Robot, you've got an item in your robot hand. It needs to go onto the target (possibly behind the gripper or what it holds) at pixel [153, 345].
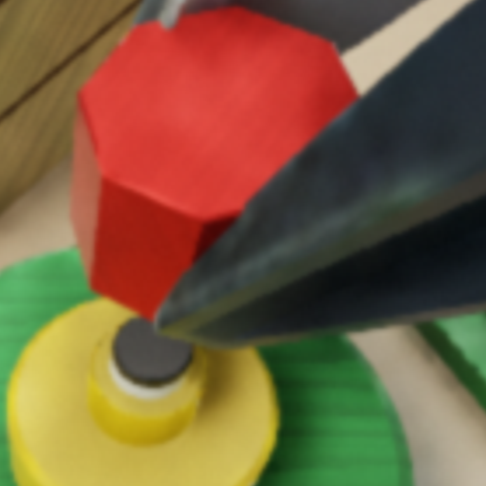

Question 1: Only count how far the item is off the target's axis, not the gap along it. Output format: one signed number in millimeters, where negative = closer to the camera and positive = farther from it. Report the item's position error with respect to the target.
5.5
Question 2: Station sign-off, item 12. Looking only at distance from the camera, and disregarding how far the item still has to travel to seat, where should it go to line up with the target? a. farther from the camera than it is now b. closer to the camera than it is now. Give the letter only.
b
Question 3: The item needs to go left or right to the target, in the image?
Left
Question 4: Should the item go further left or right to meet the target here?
left
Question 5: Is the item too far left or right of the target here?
right
